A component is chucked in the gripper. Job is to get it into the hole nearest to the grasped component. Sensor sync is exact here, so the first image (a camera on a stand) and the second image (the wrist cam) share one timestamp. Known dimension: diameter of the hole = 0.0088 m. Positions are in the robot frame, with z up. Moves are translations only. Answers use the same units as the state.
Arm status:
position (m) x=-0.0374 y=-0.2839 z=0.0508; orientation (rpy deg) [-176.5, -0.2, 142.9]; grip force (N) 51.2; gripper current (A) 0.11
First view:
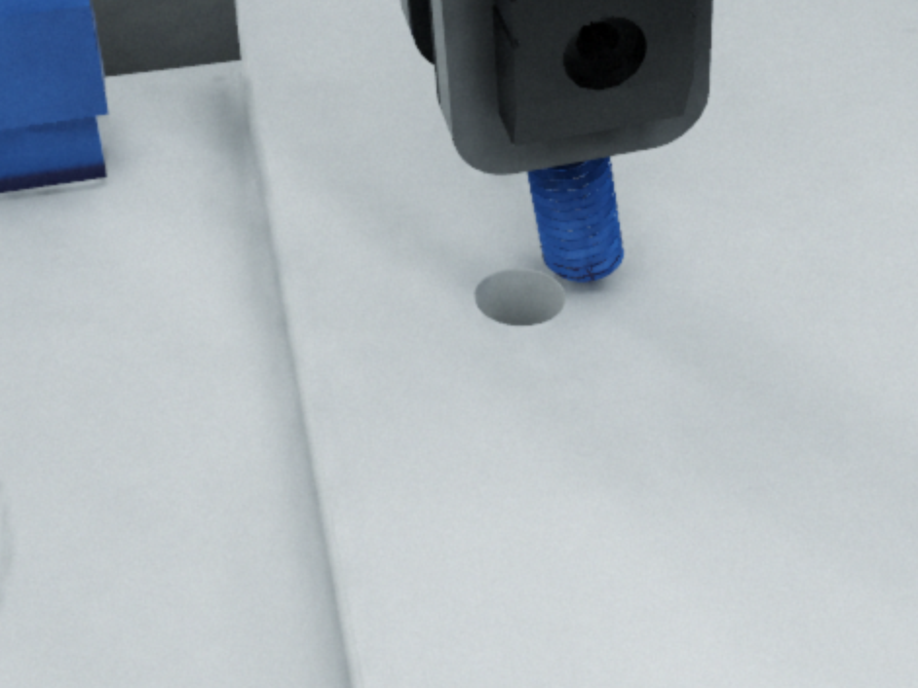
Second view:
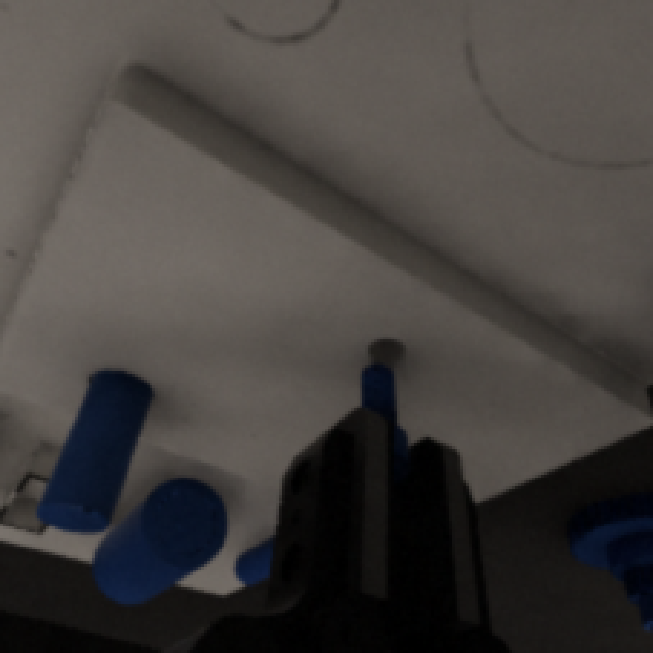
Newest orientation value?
[-176.5, -0.2, 142.9]
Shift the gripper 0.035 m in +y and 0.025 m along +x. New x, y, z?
x=-0.0124 y=-0.2489 z=0.0508
